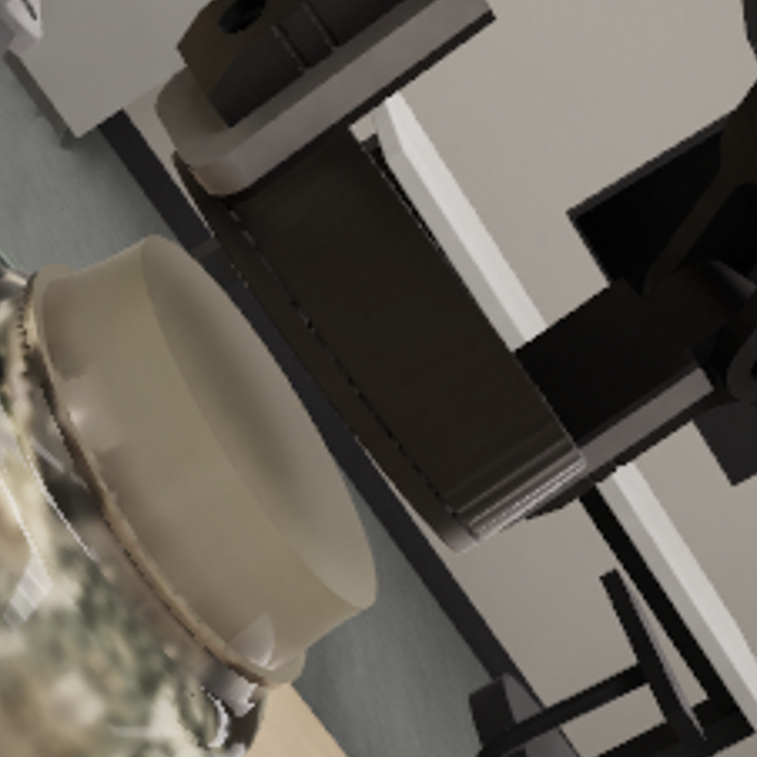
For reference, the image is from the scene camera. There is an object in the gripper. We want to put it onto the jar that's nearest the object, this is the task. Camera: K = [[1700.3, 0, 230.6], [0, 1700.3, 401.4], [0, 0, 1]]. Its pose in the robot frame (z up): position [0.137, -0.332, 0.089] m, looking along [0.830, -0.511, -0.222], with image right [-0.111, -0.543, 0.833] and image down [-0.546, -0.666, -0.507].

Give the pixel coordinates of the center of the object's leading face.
(317, 352)
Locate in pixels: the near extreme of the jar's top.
(219, 445)
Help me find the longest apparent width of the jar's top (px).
429
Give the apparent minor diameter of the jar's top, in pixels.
92
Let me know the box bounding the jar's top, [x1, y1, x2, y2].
[140, 234, 376, 607]
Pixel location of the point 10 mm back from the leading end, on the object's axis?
(380, 307)
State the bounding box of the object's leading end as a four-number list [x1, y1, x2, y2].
[170, 154, 460, 554]
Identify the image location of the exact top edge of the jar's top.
(151, 231)
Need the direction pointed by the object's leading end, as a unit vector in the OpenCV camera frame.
[-0.80, 0.58, 0.13]
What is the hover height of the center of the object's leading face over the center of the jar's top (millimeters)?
9.6
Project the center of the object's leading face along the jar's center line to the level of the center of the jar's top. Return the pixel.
(255, 390)
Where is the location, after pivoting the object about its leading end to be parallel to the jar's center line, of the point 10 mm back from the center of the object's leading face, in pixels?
(383, 312)
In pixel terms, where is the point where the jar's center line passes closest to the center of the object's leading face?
(326, 378)
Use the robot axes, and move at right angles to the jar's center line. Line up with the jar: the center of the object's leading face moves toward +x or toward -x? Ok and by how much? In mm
5.6 mm -x
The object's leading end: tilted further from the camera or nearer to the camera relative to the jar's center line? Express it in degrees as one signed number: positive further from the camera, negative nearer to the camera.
-5
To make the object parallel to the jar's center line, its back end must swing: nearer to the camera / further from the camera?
Nearer
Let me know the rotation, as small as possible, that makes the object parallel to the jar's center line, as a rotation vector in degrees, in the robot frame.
[1, -7, 0]
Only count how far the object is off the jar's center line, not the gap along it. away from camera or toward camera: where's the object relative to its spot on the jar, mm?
away from camera, 4.4 mm
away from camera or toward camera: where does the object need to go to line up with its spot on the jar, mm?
toward camera, 4.4 mm
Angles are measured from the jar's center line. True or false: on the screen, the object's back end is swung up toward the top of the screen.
True
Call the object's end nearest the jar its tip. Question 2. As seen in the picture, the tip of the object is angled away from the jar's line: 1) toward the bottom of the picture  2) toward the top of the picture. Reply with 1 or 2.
1
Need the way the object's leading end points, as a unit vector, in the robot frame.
[-0.12, -0.01, -0.99]
